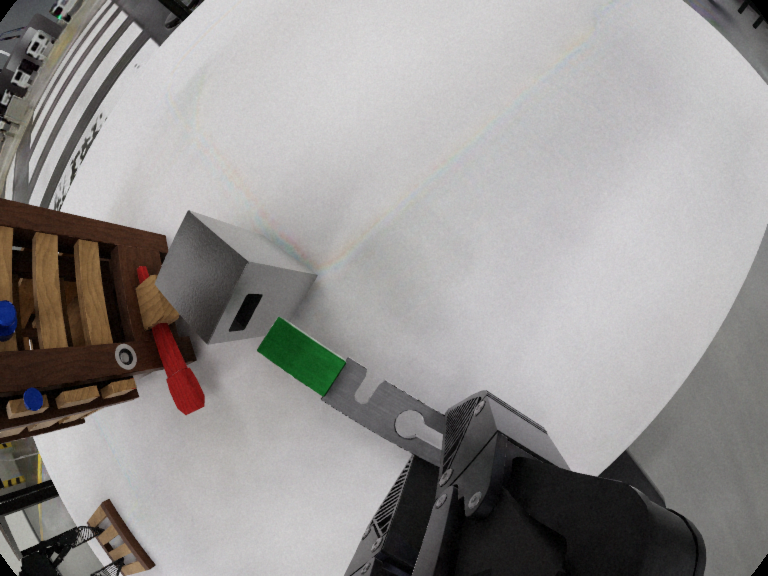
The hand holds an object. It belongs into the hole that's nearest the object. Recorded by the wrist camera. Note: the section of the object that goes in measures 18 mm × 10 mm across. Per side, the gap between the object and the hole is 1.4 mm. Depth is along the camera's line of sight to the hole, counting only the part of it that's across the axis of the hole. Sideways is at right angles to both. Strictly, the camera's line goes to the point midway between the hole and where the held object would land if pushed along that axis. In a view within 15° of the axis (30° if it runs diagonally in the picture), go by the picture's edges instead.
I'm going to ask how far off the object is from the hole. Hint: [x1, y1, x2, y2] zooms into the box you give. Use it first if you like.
[190, 270, 400, 480]
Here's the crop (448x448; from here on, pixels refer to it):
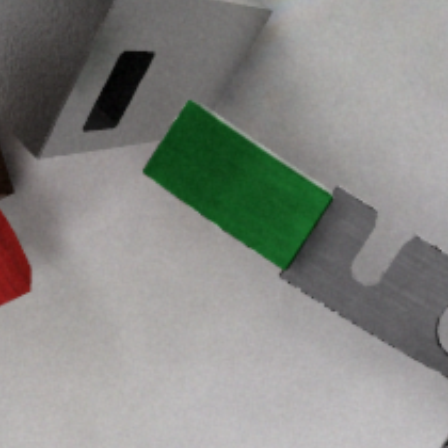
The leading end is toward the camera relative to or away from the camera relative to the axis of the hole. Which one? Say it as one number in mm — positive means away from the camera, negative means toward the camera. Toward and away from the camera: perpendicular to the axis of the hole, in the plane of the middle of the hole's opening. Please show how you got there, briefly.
Leading end at (170, 135), hole at (118, 91)
Gap along the axis ≈ 16.2 mm
Pushed straight in, it lands at (118, 90)
Its miss has a component of 0.9 px toward the camera
Scale that way ≈ 2.26 px/mm
Offset = 0.9 / 2.26 = 0.4 mm
=> -0.4
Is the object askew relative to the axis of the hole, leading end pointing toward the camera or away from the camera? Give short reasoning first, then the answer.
If it were straight, the object would be seen about 66° from end-on
It's seen about 75° from end-on
Its back end leans 75 - 66 = 9° away from the camera, so its leading end points toward the camera
=> toward
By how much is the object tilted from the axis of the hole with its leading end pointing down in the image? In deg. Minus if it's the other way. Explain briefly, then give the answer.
Leading end at (170, 135)
50 mm back along its center line: (375, 272)
If it were straight, that would be at (364, 290)
The difference has a component of 21.4 px up in the image
At about 5.08 px/mm, that's 21.4 / 5.08 = 4.2 mm
Its back end leans asin(4.2 / 50) = 5° that way, so its leading end points down in the image
=> 5
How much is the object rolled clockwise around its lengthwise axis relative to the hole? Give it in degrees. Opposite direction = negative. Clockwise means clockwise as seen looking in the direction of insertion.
16
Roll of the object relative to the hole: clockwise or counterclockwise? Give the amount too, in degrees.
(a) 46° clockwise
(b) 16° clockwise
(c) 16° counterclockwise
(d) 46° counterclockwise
b
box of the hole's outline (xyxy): [80, 50, 157, 132]
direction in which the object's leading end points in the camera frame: [-0.84, -0.54, 0.04]
